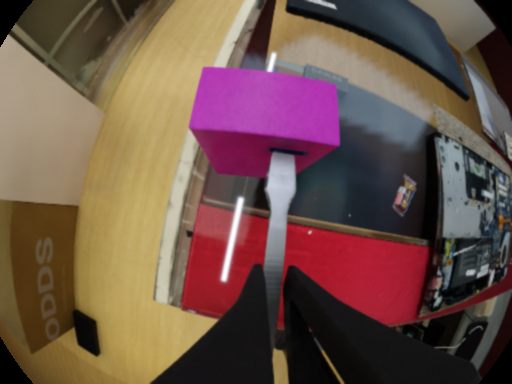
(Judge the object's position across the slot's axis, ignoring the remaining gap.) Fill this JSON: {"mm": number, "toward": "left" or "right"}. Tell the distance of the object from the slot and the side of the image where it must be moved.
{"mm": 2, "toward": "right"}
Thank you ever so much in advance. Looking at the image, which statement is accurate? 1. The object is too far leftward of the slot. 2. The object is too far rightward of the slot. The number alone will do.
1
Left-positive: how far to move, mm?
-2 mm
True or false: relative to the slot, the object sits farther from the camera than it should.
False
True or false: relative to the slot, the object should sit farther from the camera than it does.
True
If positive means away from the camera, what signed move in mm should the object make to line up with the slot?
+7 mm
